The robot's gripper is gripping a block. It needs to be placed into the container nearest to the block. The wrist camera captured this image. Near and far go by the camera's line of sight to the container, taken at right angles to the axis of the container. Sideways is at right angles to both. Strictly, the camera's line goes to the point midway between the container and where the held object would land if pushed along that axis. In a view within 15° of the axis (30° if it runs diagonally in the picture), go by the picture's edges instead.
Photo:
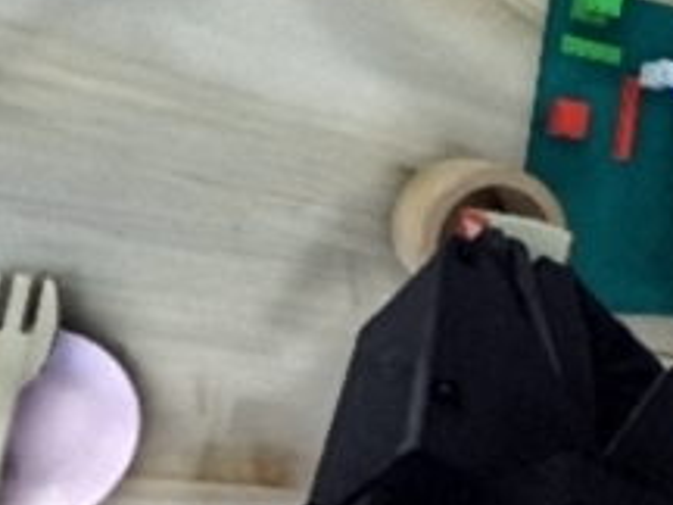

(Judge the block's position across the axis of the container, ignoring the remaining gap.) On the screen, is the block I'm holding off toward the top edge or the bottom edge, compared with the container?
bottom
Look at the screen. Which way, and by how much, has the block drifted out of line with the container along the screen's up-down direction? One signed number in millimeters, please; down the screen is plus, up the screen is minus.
+2.9 mm
